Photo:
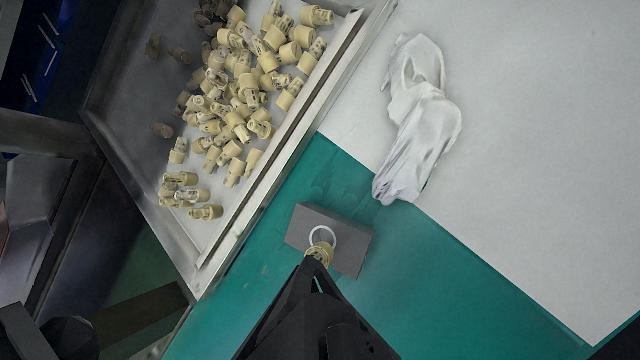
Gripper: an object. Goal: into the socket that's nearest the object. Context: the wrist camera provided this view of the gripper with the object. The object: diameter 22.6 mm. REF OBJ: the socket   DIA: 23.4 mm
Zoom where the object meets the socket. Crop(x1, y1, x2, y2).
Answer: crop(260, 200, 360, 300)
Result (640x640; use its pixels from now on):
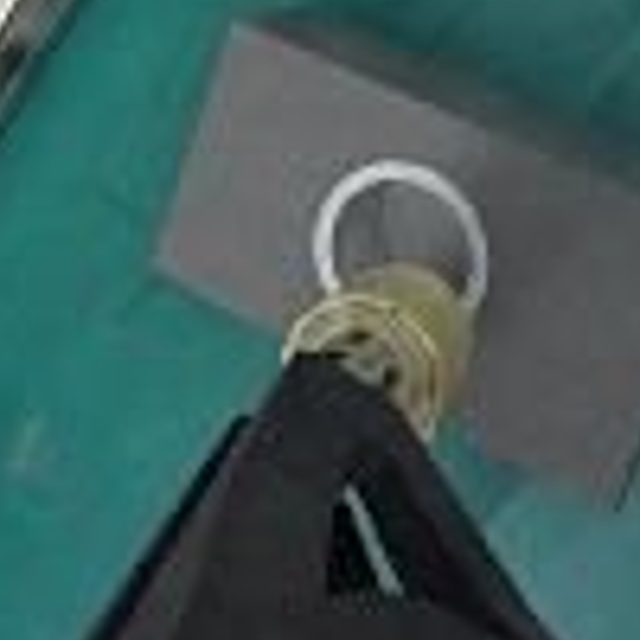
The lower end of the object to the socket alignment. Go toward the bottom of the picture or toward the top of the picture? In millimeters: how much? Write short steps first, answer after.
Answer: Leading end at [405, 331], socket at [399, 254]
Gap along the axis ≈ 11.2 mm
Pushed straight in, it lands at [430, 310]
Its miss has a component of 52.9 px toward the bottom of the picture
Scale that way ≈ 6.61 px/mm
Offset = 52.9 / 6.61 = 8.0 mm
Answer: 8.0 mm up
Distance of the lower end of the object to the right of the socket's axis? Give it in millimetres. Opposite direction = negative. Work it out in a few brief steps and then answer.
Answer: Leading end at [405, 331], socket at [399, 254]
Gap along the axis ≈ 11.2 mm
Pushed straight in, it lands at [430, 310]
Its miss has a component of 31.3 px to the right
Scale that way ≈ 6.17 px/mm
Offset = 31.3 / 6.17 = 5.1 mm
Answer: 5.1
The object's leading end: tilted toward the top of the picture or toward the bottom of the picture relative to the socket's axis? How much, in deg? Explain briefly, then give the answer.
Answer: Leading end at [405, 331]
10 mm back along its center line: [383, 356]
If it were straight, that would be at [379, 352]
The difference has a component of 3.6 px toward the bottom of the picture
At about 7.42 px/mm, that's 3.6 / 7.42 = 0.5 mm
Its tail end leans asin(0.5 / 10) = 3° that way, so its leading end points toward the top of the picture
Answer: 3° up
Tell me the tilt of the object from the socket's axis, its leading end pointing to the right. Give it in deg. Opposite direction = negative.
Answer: -3
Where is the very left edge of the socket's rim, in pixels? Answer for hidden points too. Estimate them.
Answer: [329, 247]
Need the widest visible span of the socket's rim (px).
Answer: 155
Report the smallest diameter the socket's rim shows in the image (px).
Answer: 137
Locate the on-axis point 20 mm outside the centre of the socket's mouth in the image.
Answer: [349, 287]
